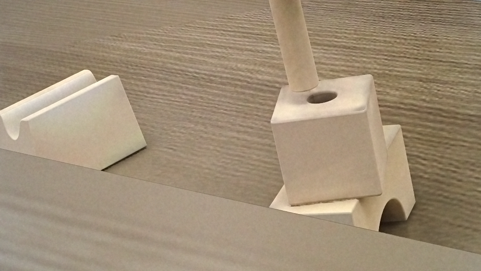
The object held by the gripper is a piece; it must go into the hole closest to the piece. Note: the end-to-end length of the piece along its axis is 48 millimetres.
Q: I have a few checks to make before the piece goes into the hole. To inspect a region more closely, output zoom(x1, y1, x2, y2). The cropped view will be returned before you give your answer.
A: zoom(240, 0, 430, 190)
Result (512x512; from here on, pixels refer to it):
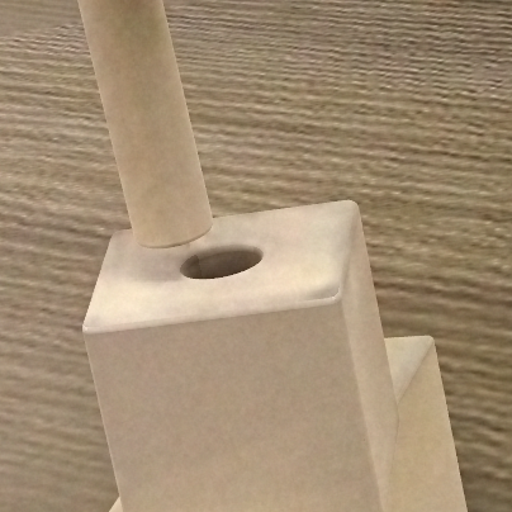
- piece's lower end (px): [174, 233]
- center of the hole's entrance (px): [221, 260]
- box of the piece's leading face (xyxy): [135, 217, 214, 250]
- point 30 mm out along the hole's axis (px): [169, 18]
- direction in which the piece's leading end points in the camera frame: [0.23, 0.90, 0.38]
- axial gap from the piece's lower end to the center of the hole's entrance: 4.6 mm
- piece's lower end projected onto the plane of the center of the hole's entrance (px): [182, 269]

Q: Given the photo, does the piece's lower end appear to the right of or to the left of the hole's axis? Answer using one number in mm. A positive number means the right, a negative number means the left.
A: -4.6

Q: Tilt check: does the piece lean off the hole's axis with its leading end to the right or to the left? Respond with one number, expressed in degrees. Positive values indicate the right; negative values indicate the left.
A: 1

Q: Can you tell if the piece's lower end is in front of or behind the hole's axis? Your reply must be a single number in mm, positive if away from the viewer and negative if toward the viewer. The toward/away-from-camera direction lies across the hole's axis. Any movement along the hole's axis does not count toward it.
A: -0.3
